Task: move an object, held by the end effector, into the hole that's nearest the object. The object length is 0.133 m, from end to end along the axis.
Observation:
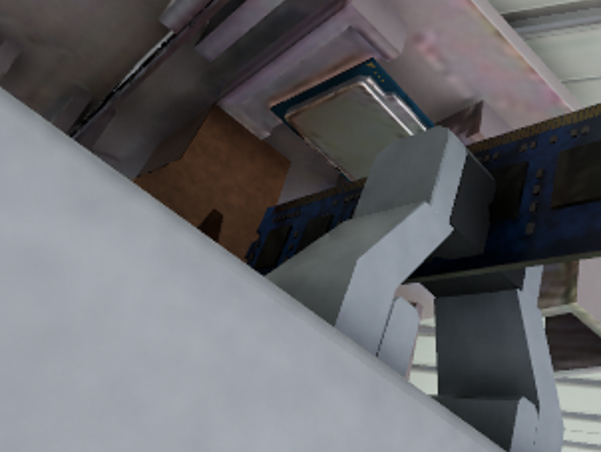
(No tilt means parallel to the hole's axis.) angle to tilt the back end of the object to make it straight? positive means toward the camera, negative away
-2°
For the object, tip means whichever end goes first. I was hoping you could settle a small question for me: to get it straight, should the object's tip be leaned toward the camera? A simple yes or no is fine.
Yes
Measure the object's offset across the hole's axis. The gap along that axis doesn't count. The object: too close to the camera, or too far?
Too far
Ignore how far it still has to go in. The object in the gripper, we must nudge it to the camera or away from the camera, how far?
To the camera, 3 mm.
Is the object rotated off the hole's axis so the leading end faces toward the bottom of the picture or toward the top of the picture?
up
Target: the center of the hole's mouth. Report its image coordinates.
[194, 262]
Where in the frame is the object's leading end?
[247, 256]
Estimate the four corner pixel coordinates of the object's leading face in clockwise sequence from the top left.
[267, 208], [270, 211], [226, 308], [222, 305]
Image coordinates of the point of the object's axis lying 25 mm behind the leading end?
[310, 241]
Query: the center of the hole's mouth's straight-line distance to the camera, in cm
18.3 cm
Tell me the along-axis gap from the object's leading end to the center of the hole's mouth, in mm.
19 mm
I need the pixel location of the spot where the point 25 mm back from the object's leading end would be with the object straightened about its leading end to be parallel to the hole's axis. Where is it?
[309, 231]
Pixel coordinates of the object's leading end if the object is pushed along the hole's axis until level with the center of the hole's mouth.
[208, 272]
